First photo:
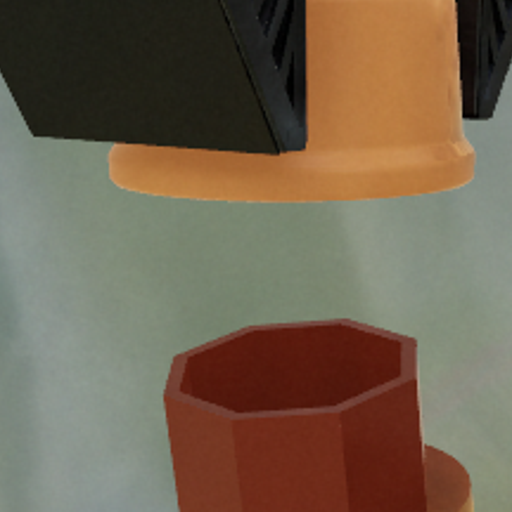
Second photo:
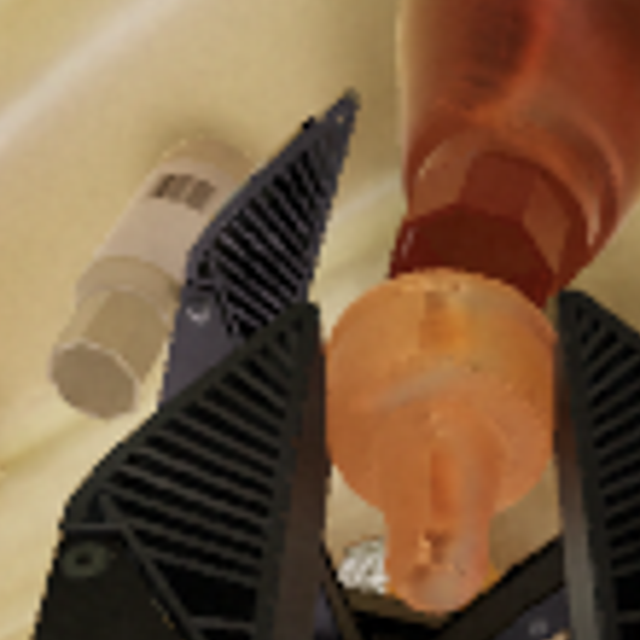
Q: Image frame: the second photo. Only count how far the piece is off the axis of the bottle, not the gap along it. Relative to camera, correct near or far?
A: Near
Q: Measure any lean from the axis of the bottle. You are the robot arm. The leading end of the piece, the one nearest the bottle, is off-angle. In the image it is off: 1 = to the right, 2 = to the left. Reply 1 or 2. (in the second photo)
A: 2
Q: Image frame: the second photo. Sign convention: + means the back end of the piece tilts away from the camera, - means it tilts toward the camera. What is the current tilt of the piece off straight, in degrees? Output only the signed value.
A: -4
